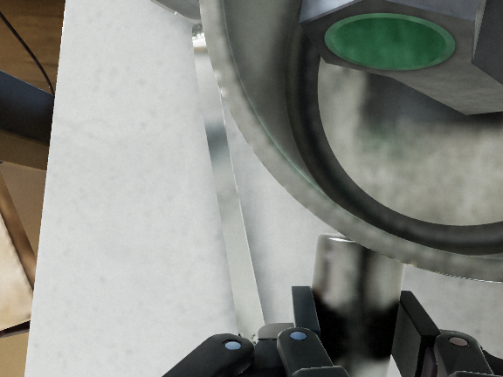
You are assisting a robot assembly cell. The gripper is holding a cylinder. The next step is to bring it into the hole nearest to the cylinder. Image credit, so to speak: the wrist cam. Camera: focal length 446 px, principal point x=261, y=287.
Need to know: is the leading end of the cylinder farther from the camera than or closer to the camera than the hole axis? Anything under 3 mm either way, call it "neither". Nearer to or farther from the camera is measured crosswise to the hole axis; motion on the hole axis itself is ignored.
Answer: farther
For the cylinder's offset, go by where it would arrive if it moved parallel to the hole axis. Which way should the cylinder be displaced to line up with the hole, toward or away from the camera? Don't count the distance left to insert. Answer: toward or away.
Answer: toward
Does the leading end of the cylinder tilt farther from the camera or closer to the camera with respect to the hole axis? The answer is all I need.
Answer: closer
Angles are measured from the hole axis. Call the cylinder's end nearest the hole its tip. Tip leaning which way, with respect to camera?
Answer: Toward the camera.
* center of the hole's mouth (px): x=387, y=45
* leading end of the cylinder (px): x=362, y=237
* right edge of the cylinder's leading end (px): x=408, y=242
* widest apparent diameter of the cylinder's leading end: 91 px
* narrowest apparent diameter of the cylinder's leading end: 4 px
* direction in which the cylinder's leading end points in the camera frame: [0.10, -0.98, -0.18]
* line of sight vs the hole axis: 67.6°
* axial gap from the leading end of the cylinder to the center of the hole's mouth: 61 mm
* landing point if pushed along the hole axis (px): x=398, y=56
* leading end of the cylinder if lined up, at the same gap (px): x=350, y=235
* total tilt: 4.9°
